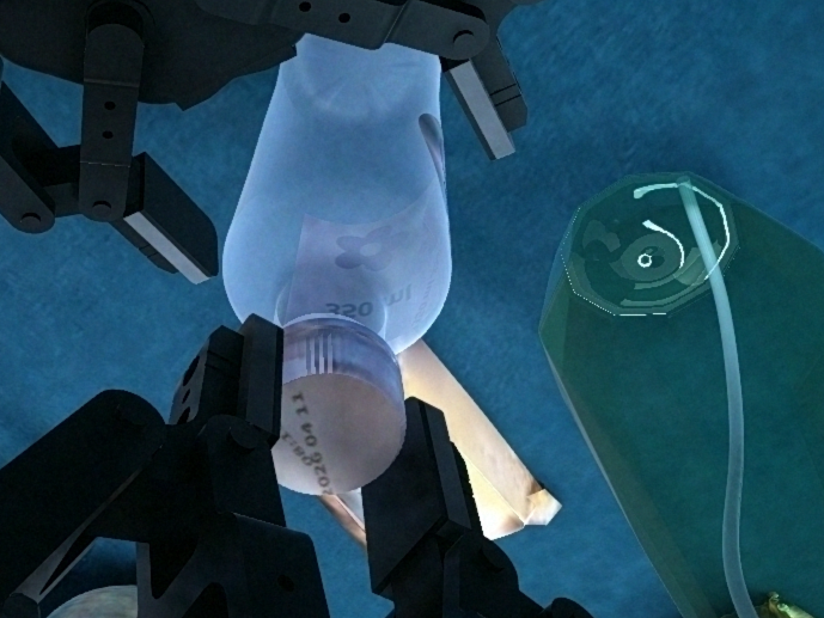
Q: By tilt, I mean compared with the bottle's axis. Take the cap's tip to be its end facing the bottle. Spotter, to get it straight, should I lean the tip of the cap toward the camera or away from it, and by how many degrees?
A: Toward the camera, 6°

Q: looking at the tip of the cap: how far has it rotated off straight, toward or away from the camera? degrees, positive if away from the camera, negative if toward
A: +6°

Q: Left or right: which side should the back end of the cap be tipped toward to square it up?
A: Left

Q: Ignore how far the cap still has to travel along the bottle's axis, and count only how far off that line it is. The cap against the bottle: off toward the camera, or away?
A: away

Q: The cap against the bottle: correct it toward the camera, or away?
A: toward the camera
